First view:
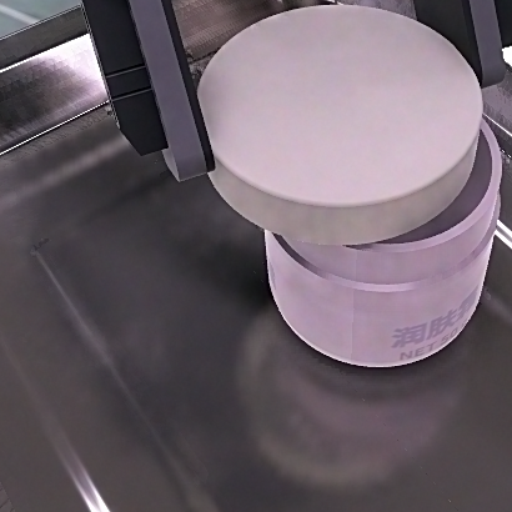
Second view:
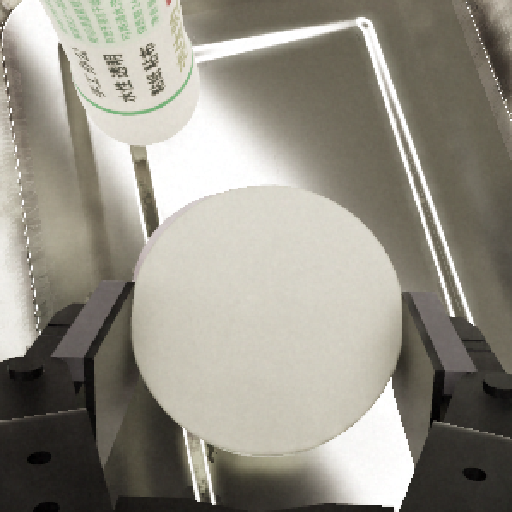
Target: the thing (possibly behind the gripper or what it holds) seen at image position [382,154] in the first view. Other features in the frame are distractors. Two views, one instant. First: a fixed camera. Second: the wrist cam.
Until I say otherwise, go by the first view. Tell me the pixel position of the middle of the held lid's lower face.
(338, 134)
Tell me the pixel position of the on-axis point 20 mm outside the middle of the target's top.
(388, 78)
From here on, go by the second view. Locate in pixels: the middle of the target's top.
(239, 290)
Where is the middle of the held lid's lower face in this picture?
(267, 322)
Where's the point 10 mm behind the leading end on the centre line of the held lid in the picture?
(267, 313)
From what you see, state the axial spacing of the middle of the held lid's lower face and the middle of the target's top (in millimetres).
1 mm
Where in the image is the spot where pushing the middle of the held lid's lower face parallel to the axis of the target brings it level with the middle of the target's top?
(267, 324)
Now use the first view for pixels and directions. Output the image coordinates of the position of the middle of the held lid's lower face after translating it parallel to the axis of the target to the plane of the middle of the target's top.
(338, 138)
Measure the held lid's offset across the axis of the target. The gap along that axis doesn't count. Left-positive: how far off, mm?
9 mm
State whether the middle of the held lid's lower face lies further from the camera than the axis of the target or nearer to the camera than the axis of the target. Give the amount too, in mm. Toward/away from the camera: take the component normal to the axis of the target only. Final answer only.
Further, 4 mm
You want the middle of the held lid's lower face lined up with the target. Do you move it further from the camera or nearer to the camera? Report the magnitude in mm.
Nearer, 4 mm
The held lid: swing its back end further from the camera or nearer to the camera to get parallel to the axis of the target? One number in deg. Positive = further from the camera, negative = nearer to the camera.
-1
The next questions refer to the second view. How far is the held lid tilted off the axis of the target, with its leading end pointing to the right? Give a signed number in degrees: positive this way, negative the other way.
0
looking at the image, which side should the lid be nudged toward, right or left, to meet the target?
left
